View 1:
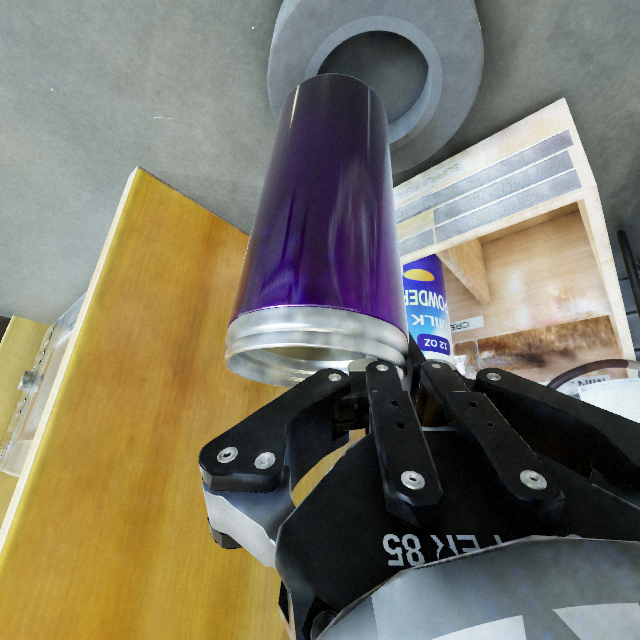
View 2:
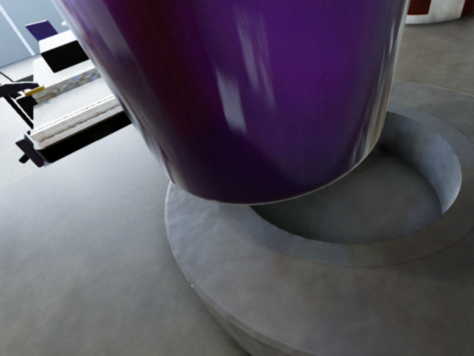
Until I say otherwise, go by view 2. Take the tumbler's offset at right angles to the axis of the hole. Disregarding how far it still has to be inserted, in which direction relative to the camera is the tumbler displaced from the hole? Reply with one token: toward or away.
toward
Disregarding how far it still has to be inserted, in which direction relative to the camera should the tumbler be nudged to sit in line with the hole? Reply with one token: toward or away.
away
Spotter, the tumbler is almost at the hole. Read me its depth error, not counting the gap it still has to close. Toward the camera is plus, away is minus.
+6.8 mm
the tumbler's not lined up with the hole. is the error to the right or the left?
to the left
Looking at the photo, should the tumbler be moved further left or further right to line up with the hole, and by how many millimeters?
Further right, 23.0 mm
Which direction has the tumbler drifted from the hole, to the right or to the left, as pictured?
It has drifted to the left.
